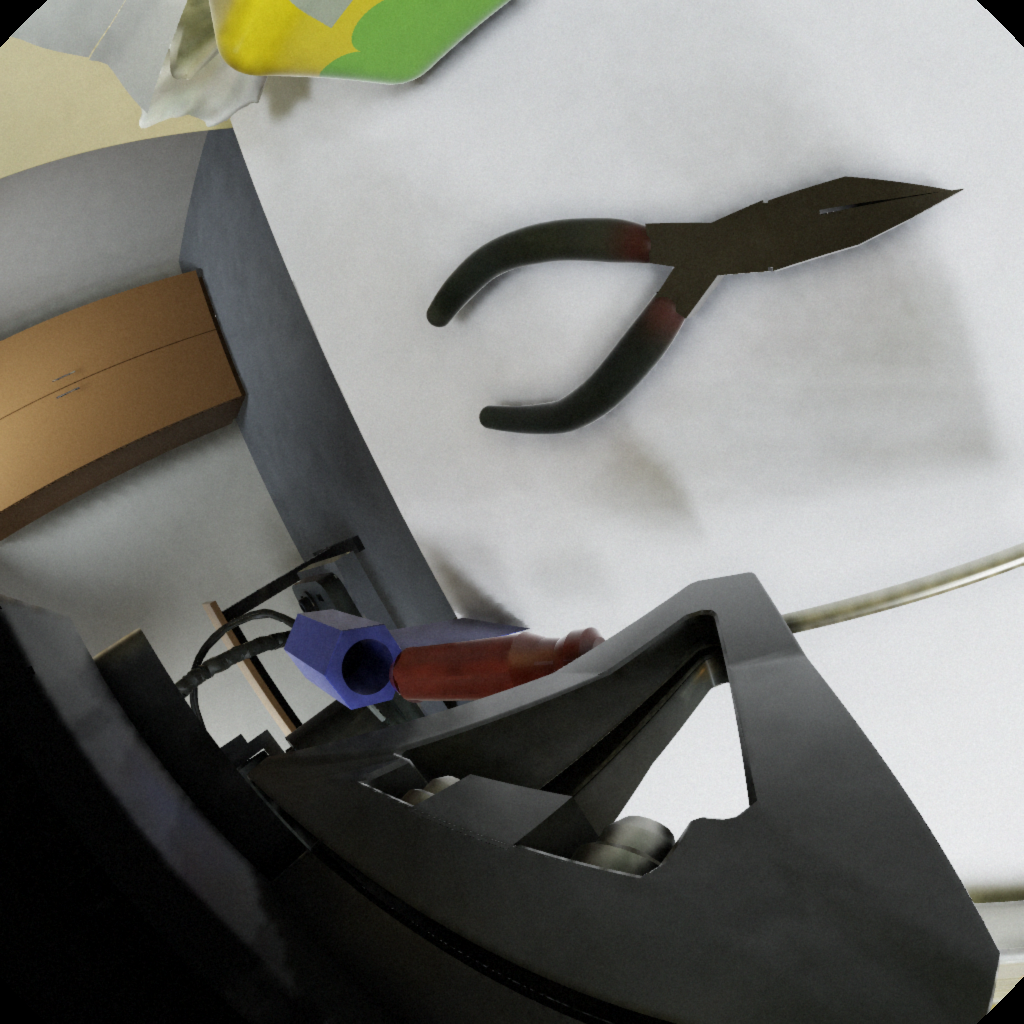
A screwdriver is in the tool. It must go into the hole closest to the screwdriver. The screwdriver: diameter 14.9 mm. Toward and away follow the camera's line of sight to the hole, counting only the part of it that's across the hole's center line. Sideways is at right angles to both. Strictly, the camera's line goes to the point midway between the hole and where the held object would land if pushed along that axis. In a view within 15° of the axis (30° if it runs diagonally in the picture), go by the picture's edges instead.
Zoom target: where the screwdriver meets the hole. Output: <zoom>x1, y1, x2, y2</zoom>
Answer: <zoom>310, 590, 580, 860</zoom>
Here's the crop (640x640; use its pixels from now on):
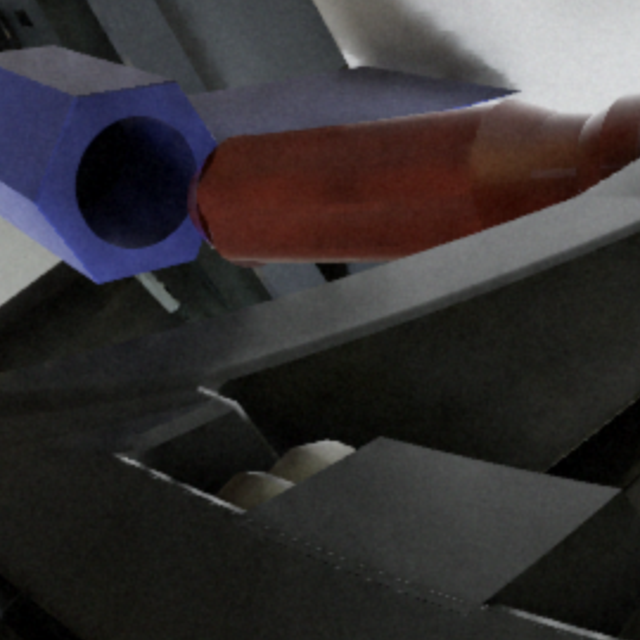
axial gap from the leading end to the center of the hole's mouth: 10.6 mm
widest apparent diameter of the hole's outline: 134 px
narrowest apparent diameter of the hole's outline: 120 px
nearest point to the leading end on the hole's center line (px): (180, 202)
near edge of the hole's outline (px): (81, 157)
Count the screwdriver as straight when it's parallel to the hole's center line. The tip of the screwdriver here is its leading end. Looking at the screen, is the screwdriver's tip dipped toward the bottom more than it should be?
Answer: Yes
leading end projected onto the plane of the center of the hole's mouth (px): (172, 183)
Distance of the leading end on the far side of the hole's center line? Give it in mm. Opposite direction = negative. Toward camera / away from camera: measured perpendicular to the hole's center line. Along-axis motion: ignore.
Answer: 4.5
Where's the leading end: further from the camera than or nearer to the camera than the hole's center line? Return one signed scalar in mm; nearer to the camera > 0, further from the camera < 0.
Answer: -4.5
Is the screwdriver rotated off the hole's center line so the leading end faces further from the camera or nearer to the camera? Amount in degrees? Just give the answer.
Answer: nearer, 2.7°
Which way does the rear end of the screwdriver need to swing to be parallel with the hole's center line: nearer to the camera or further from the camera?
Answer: nearer
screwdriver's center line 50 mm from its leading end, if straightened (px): (536, 321)
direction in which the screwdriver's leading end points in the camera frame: [-0.78, 0.27, 0.56]
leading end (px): (216, 202)
